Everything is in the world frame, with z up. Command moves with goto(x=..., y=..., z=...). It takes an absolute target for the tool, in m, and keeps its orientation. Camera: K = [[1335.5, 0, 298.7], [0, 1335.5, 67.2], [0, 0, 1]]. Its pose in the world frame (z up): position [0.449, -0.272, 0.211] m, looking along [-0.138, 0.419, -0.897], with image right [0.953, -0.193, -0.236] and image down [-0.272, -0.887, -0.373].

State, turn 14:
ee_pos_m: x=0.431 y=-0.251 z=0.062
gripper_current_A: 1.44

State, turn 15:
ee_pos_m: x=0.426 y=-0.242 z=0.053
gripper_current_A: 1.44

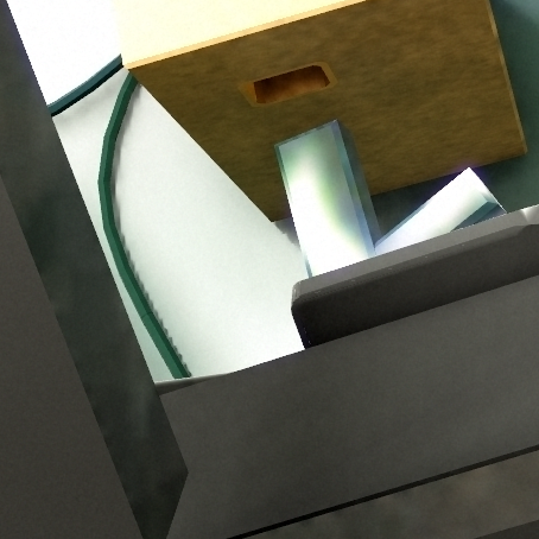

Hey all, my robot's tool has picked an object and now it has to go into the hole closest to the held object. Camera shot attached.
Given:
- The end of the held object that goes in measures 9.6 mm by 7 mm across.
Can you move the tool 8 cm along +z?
goto(x=0.426, y=-0.242, z=0.133)
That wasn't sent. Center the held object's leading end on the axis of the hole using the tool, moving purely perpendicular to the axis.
goto(x=0.424, y=-0.242, z=0.054)
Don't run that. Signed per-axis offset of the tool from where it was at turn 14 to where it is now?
x=-0.005 y=0.009 z=-0.009
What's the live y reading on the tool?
-0.242 m
